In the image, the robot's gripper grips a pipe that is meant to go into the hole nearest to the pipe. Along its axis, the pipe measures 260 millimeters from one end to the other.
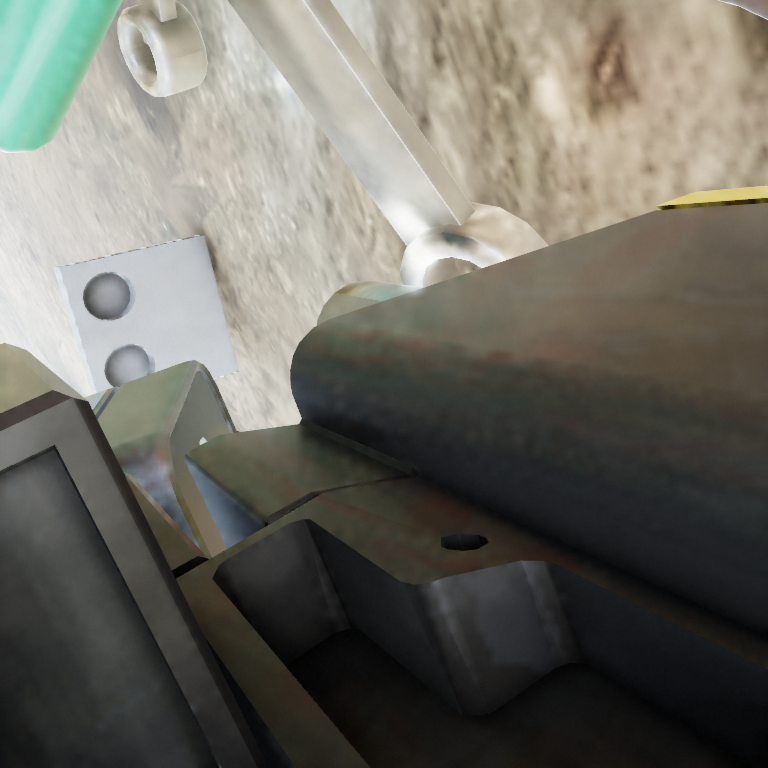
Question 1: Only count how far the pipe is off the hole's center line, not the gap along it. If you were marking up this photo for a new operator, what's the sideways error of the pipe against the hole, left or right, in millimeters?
Left, 3.3 mm
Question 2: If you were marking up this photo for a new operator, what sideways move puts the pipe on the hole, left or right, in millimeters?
Right, 3.3 mm
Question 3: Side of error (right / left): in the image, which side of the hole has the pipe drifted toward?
Left
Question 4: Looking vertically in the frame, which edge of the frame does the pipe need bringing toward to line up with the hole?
The top edge
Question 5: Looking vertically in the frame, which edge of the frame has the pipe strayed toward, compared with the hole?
The bottom edge
